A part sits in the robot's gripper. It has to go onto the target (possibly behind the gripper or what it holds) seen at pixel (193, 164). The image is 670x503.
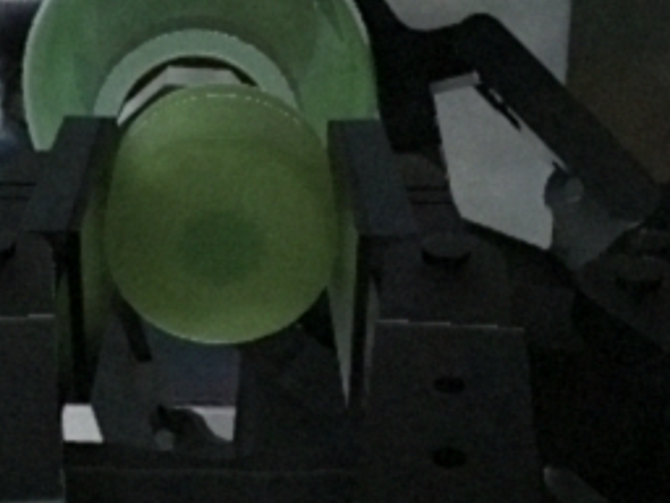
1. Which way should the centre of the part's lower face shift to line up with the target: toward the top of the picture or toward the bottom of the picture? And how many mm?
Up, 0.5 mm
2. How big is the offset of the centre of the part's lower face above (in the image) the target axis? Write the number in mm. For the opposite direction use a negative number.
-0.5
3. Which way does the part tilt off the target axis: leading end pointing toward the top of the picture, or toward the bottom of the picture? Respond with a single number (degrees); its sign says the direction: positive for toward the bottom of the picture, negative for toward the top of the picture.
-10.2
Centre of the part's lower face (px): (222,184)
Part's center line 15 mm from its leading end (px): (220,236)
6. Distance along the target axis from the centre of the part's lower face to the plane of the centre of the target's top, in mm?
Can't tell exactly from nearly end-on: about 0 to 16 mm. A side view would settle it.
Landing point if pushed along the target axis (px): (222,167)
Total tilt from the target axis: 10.3 deg
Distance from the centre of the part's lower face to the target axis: 4.1 mm
